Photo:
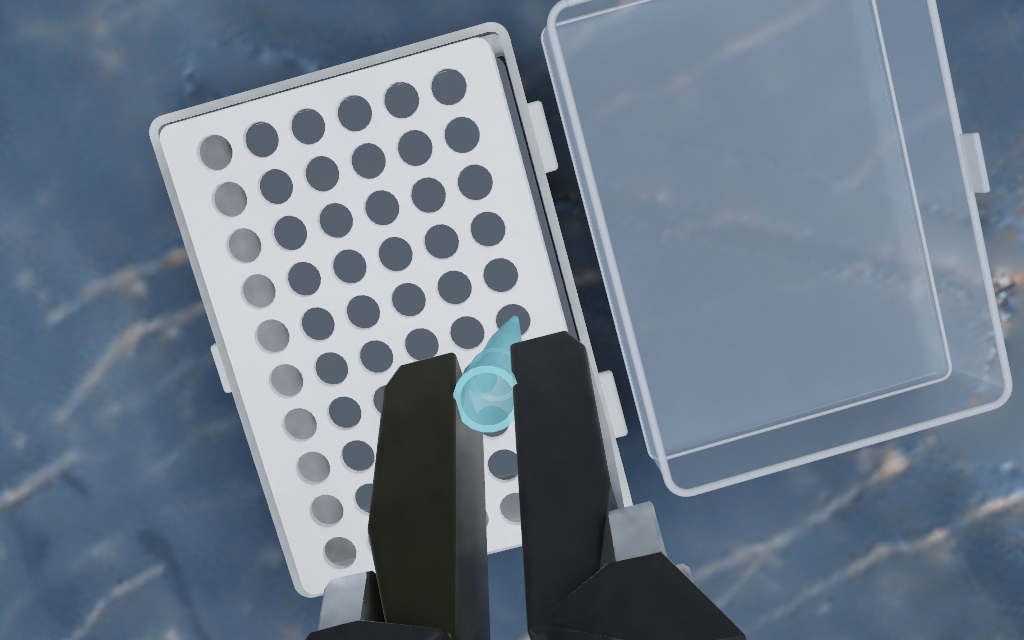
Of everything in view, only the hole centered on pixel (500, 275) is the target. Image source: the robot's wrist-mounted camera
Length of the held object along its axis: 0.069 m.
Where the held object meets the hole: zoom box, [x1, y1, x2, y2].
[450, 210, 620, 380]
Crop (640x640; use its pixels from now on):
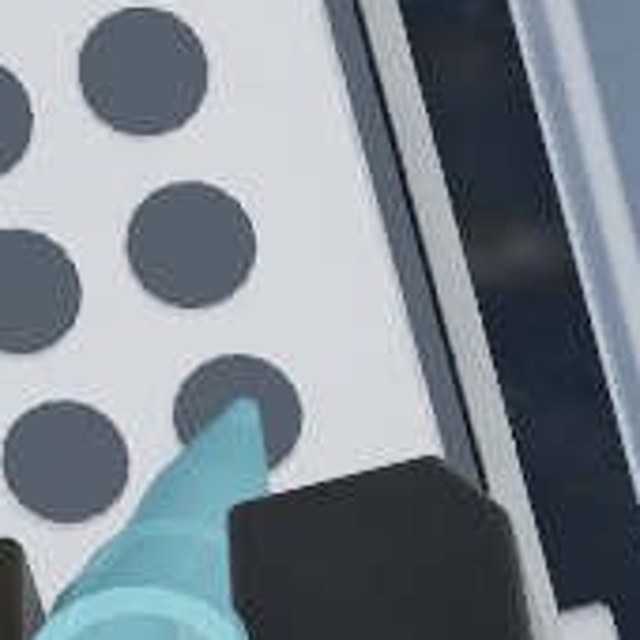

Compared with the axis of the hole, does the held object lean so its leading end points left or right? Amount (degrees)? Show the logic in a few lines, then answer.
Leading end at (243, 412)
50 mm back along its center line: (176, 599)
If it were straight, that would be at (207, 610)
The difference has a component of 31.0 px left
At about 24.33 px/mm, that's 31.0 / 24.33 = 1.3 mm
Its tail end leans asin(1.3 / 50) = 1° that way, so its leading end points right
So: 1 deg right

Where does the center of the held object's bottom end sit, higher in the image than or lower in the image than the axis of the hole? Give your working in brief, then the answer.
Leading end at (243, 412), hole at (189, 247)
Gap along the axis ≈ 18.9 mm
Pushed straight in, it lands at (253, 360)
Its miss has a component of 112.2 px toward the bottom of the picture
Scale that way ≈ 16.96 px/mm
Offset = 112.2 / 16.96 = 6.6 mm
So: Lower

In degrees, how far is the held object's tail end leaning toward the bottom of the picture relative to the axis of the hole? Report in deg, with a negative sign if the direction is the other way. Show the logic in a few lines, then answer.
Leading end at (243, 412)
50 mm back along its center line: (176, 599)
If it were straight, that would be at (207, 610)
The difference has a component of 11.1 px toward the top of the picture
At about 23.83 px/mm, that's 11.1 / 23.83 = 0.5 mm
Its tail end leans asin(0.5 / 50) = 1° that way, so its leading end points toward the bottom of the picture
So: -1

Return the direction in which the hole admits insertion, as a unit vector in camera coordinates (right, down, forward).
[0.03, -0.16, 0.99]

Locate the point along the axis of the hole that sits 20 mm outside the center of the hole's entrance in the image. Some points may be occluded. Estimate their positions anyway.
(173, 293)

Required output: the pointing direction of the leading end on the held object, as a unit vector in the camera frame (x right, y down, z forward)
[0.06, -0.15, 0.99]

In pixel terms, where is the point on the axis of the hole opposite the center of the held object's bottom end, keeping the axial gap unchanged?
(174, 290)
